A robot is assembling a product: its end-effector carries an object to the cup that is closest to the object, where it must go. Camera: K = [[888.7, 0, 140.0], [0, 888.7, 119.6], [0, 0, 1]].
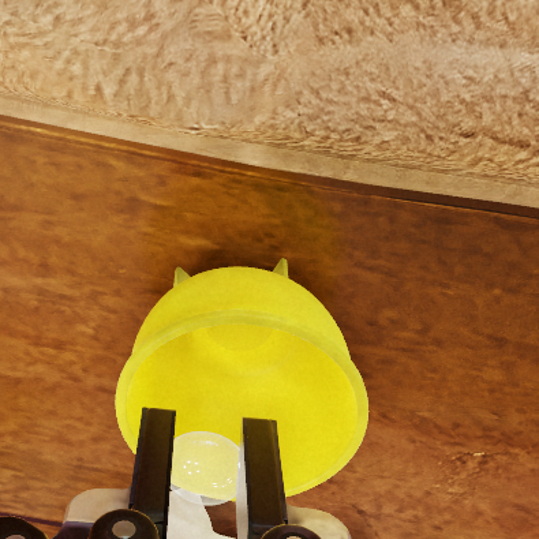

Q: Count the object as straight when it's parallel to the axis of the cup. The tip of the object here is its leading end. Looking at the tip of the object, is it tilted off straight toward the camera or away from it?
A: Away
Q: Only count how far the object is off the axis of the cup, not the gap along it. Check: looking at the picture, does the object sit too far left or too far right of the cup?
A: Too far left
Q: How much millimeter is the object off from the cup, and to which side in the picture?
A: 8 mm to the left
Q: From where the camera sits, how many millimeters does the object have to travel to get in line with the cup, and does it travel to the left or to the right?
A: 8 mm, to the right
